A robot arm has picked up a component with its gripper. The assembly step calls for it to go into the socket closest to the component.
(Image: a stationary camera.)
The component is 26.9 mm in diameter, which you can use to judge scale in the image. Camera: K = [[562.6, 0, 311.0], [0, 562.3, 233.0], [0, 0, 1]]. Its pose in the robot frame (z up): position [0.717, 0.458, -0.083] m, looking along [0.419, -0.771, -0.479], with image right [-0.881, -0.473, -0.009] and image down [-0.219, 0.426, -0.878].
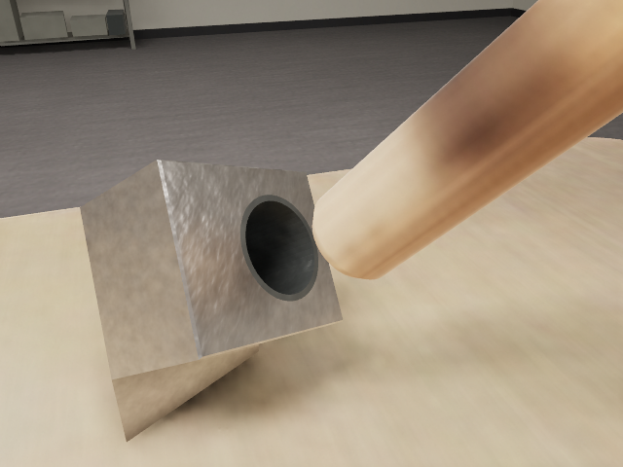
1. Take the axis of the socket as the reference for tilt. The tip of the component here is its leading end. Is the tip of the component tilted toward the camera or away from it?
away

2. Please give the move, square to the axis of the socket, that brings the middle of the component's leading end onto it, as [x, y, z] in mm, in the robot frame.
[2.6, 0.2, 4.2]

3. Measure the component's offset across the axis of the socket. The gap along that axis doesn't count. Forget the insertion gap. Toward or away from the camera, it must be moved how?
Toward the camera

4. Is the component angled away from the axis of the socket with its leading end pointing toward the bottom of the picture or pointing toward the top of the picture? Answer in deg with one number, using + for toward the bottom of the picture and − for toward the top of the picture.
15

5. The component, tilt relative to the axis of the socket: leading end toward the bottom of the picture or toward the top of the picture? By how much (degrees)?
down, 15°
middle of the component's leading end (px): (344, 242)
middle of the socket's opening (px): (281, 247)
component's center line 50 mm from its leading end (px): (488, 128)
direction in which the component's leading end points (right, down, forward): [-0.59, 0.51, 0.63]
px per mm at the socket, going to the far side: 2.2
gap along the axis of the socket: 20.6 mm
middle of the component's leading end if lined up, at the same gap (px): (335, 227)
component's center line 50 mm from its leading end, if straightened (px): (521, 181)
